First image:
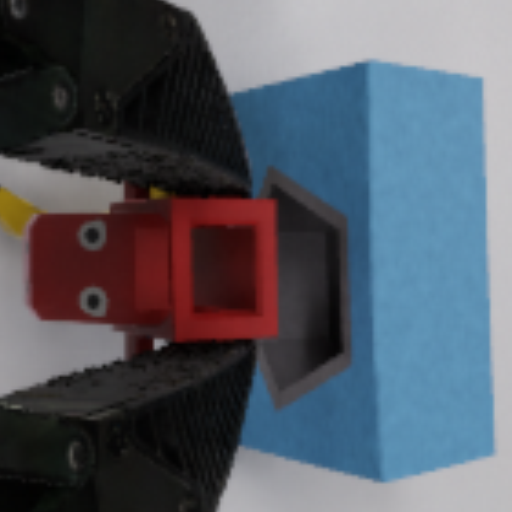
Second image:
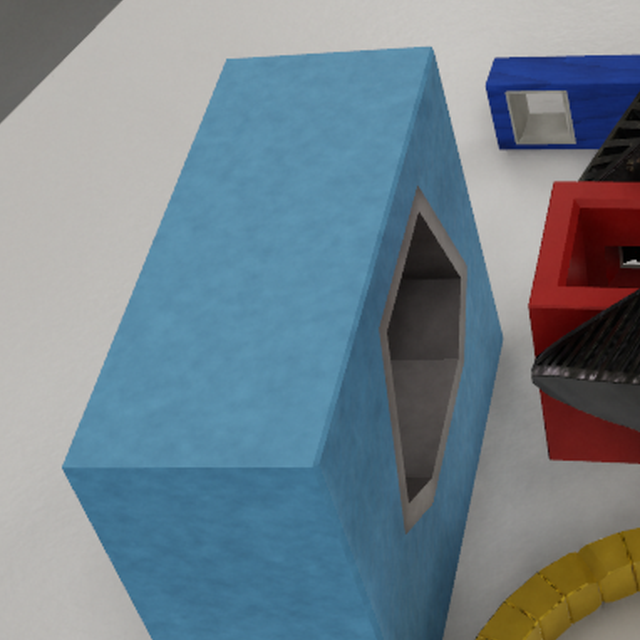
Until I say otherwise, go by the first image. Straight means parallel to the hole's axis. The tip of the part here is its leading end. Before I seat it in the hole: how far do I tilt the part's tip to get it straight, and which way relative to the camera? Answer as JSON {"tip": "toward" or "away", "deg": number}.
{"tip": "away", "deg": 4}

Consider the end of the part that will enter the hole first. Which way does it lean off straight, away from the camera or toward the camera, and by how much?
Toward the camera, 4°

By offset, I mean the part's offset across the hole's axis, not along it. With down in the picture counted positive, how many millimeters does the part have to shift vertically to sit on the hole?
5.6 mm

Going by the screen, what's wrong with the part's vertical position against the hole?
It's high

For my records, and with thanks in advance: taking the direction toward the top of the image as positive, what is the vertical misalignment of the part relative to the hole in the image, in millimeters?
+5.6 mm

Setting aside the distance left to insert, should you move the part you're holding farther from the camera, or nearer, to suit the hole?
Farther
